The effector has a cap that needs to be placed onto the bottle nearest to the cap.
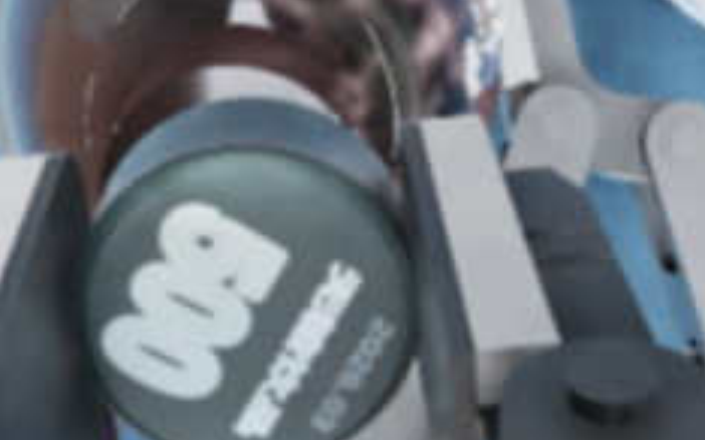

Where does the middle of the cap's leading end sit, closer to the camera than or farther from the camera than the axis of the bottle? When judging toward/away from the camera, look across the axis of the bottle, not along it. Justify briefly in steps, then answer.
Leading end at [253, 248], bottle at [232, 194]
Gap along the axis ≈ 4.3 mm
Pushed straight on, it lands at [255, 231]
Its miss has a component of 33.1 px farther from the camera
Scale that way ≈ 10.22 px/mm
Offset = 33.1 / 10.22 = 3.2 mm
So: Farther

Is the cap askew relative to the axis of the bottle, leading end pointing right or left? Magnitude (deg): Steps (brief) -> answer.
Leading end at [253, 248]
10 mm back along its center line: [249, 292]
If it were straight, that would be at [249, 293]
The difference has a component of 0.5 px right
At about 12.14 px/mm, that's 0.5 / 12.14 = 0.0 mm
Its rear end leans asin(0.0 / 10) = 0° that way
So: 0 deg
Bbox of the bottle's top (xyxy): [100, 65, 364, 314]
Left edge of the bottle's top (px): [99, 177]
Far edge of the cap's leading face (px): [235, 387]
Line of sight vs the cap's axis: 21 deg
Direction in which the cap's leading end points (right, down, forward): [-0.02, -0.35, 0.94]
